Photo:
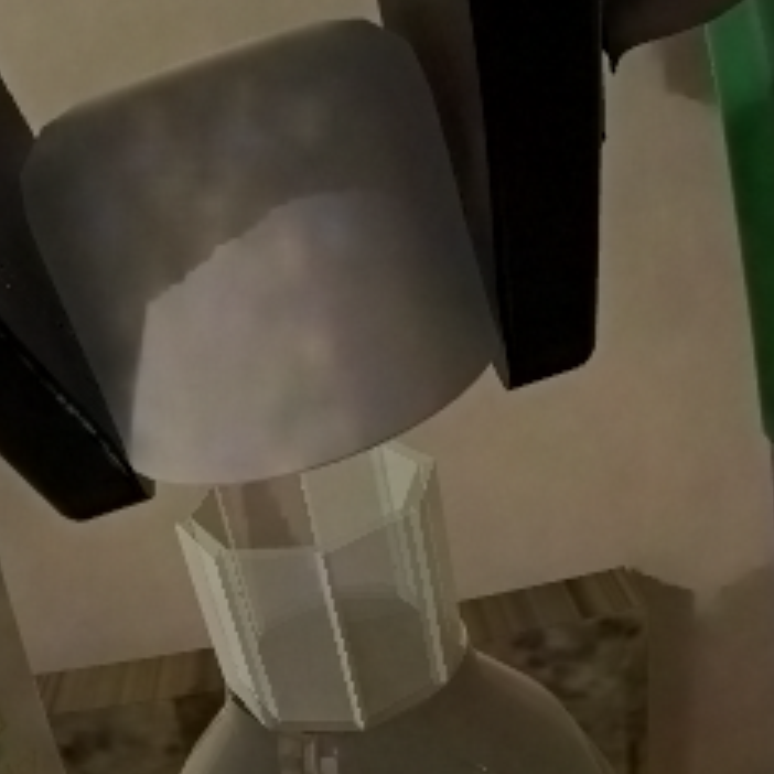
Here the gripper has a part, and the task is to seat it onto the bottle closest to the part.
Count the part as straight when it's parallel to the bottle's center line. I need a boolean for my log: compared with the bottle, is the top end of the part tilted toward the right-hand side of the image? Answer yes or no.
no
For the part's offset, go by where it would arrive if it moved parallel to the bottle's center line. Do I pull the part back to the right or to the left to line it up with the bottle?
left
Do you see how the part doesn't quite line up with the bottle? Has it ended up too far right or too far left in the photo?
It's ended up too far right.
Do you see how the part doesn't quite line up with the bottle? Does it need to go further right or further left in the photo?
It needs to go further left.
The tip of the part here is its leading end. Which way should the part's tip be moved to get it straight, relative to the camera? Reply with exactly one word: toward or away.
toward
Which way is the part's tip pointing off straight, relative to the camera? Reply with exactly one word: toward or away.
away
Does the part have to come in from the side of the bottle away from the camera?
No
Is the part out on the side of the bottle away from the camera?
No
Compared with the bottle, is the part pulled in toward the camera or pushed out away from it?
Pulled in
